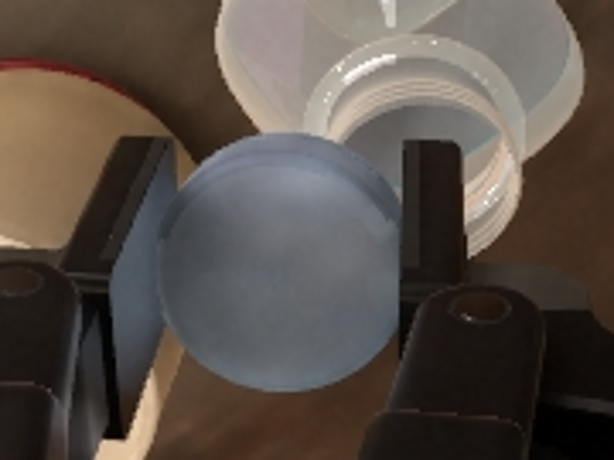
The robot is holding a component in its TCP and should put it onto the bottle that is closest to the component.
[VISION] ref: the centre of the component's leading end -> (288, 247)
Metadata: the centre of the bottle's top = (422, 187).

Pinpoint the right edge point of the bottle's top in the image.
(523, 180)

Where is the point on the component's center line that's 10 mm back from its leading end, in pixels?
(282, 265)

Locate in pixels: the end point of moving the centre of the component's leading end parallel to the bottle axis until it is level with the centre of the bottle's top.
(290, 217)

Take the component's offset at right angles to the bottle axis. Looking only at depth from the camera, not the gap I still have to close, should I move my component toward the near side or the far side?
Toward the near side.

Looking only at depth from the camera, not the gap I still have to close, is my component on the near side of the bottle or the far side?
It's on the far side.

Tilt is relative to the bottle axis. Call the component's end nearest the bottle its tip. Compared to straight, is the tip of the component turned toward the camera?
No

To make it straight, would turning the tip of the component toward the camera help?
Yes

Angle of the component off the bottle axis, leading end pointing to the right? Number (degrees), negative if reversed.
2

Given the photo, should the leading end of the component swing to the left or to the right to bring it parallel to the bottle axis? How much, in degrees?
2° left

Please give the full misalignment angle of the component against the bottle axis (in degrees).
16
